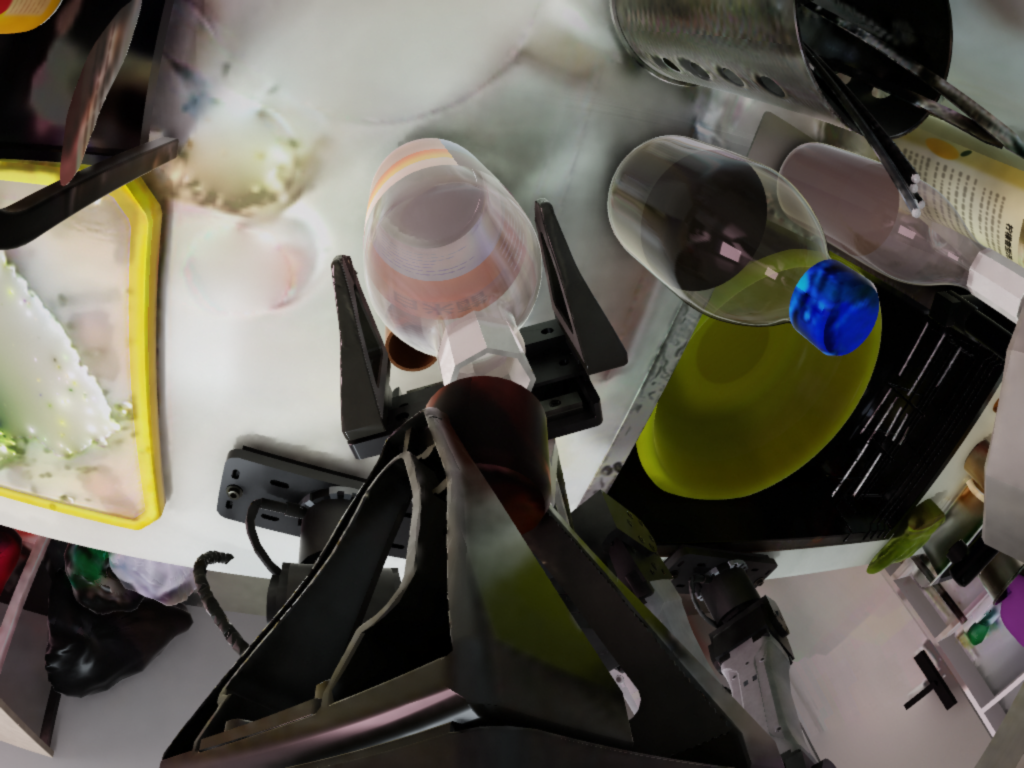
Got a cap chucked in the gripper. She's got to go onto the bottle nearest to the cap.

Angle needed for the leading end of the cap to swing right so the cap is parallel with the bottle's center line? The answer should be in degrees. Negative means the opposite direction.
-13

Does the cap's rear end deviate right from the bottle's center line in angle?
no

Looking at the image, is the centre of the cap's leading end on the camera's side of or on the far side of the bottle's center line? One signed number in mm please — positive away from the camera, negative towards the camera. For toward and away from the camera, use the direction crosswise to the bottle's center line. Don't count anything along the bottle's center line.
-1

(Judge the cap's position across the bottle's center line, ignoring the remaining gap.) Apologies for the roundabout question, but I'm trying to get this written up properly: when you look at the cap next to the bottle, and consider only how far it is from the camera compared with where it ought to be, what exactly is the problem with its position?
It's too close to the camera
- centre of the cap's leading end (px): (484, 425)
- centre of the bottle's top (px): (491, 386)
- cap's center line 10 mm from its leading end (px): (482, 457)
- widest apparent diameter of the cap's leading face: 123 px
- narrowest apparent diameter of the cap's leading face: 91 px
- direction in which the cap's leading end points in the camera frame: [0.00, -0.61, 0.79]

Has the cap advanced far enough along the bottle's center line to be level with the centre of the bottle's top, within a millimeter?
no
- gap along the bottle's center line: 15 mm
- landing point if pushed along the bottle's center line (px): (474, 388)
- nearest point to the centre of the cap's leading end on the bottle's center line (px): (503, 422)
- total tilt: 13 degrees
